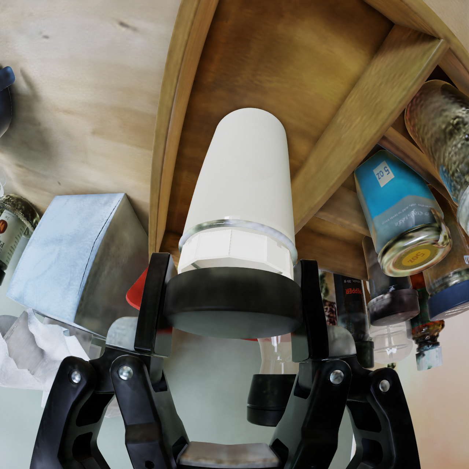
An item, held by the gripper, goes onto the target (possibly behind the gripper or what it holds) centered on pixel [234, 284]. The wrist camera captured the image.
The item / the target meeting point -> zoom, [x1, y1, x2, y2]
[150, 220, 340, 410]
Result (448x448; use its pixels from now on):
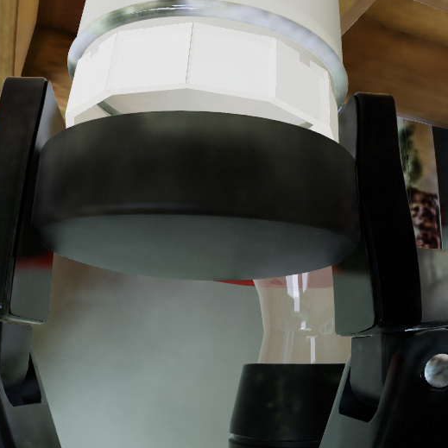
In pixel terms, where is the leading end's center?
(197, 177)
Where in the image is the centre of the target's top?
(200, 153)
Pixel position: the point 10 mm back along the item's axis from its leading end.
(195, 236)
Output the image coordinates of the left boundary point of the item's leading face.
(43, 167)
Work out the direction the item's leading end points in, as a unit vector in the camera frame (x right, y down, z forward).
[0.03, -0.82, 0.57]
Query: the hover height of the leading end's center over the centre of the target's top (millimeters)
3.5
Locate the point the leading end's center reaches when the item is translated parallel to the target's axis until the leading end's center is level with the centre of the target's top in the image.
(199, 157)
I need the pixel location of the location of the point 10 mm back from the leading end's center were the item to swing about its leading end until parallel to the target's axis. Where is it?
(191, 236)
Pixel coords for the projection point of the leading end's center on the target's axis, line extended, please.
(198, 173)
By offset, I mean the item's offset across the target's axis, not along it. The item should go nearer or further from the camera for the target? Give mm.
Nearer, 1.8 mm.
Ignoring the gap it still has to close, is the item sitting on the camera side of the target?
No
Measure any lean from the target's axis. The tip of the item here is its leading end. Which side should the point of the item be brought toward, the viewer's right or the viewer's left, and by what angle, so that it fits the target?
The viewer's right, 4°
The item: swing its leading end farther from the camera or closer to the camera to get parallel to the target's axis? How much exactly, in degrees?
1° farther
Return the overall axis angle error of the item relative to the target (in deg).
4
